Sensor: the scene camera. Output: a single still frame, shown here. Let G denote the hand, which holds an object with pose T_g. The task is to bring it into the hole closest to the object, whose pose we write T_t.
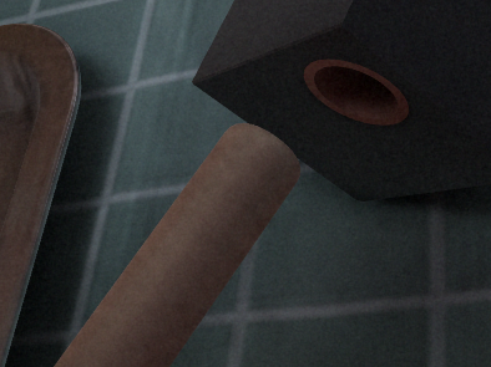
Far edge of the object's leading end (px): [269, 152]
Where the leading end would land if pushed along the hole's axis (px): [304, 72]
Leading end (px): [271, 142]
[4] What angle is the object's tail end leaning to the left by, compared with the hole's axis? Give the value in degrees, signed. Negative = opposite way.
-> 10
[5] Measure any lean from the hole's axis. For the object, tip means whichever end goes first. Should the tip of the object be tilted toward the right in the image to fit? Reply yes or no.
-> no
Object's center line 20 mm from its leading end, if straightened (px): [226, 239]
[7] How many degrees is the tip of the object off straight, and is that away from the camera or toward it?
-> 7°, toward the camera
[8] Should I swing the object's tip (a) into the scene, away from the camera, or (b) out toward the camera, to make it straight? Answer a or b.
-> a
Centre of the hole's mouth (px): [355, 93]
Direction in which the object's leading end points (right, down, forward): [0.53, -0.80, 0.27]
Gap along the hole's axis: 15.6 mm
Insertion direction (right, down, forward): [0.35, -0.86, 0.38]
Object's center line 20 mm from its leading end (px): [207, 232]
